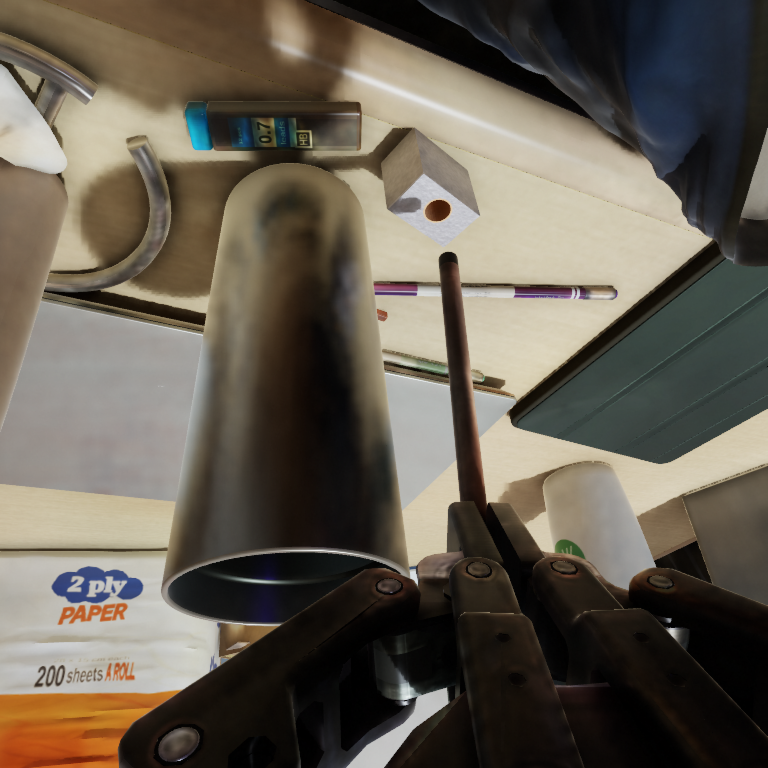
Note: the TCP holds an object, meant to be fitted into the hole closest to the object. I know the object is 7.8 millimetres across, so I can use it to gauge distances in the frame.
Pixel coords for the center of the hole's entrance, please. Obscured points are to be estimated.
(437, 210)

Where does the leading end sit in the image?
(447, 257)

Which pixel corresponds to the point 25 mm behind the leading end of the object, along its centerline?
(452, 302)

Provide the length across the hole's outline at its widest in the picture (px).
26 px

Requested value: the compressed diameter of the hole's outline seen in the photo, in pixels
21 px

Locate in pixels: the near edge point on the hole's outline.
(435, 200)

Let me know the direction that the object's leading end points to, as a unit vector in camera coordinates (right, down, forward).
[-0.01, -0.81, 0.58]

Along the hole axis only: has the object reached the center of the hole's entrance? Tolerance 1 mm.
No

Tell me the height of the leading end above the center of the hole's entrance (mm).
35.6 mm

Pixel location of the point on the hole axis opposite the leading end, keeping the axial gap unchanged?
(449, 265)

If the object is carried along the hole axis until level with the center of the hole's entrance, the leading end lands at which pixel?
(436, 203)

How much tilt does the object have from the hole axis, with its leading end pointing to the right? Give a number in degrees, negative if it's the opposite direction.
4

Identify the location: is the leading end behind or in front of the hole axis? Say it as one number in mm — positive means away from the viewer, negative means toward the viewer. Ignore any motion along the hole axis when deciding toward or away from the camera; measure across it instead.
-4.4

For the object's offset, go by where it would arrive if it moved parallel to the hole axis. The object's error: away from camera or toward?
Toward the camera.
